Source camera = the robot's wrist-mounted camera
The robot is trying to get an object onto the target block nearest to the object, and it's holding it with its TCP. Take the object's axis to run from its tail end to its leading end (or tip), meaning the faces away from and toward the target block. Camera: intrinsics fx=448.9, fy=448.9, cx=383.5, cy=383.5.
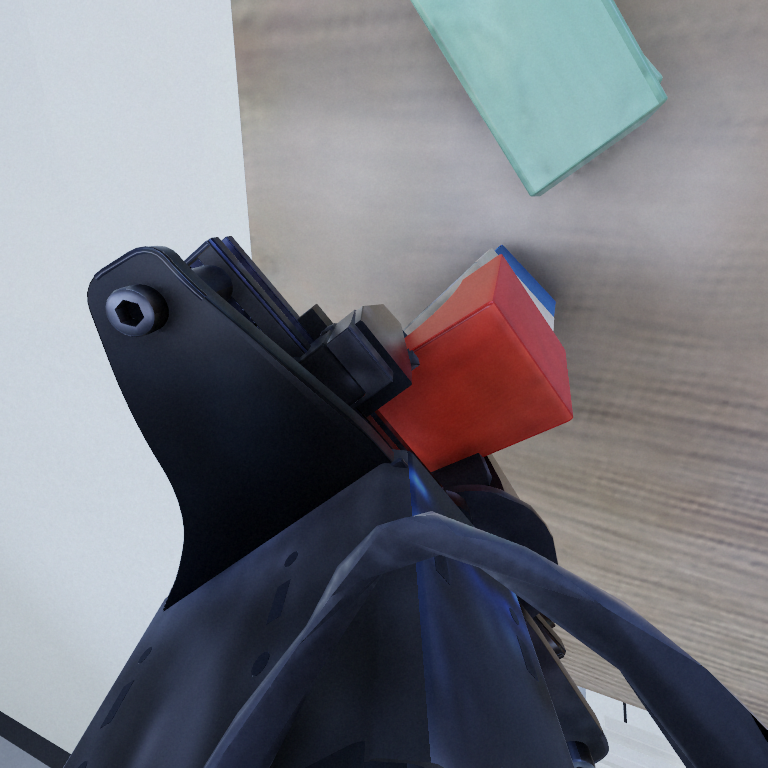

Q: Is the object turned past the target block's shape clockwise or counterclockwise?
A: clockwise

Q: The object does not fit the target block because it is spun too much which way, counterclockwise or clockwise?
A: clockwise

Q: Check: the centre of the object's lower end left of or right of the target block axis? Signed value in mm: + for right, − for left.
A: 2

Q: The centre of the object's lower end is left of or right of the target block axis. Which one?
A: right

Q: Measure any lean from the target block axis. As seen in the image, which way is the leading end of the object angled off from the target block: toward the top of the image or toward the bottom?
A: top

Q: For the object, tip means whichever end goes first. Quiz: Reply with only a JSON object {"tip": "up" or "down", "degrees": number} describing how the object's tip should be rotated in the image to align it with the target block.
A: {"tip": "down", "degrees": 9.1}

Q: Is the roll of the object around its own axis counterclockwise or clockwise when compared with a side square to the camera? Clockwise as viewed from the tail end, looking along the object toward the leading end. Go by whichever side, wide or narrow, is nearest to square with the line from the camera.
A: clockwise

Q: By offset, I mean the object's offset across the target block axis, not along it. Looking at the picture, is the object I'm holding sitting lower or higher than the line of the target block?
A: higher

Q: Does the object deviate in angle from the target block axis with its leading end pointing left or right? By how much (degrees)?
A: left, 4.8 degrees

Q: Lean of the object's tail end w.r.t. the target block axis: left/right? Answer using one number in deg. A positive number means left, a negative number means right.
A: -4.8
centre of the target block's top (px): (430, 374)
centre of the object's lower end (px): (434, 362)
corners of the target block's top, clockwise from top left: (332, 394), (475, 259), (555, 347), (396, 462)
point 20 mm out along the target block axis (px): (409, 402)
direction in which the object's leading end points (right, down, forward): [0.27, -0.52, 0.81]
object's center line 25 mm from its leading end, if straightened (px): (405, 398)
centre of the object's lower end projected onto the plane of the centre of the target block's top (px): (439, 355)
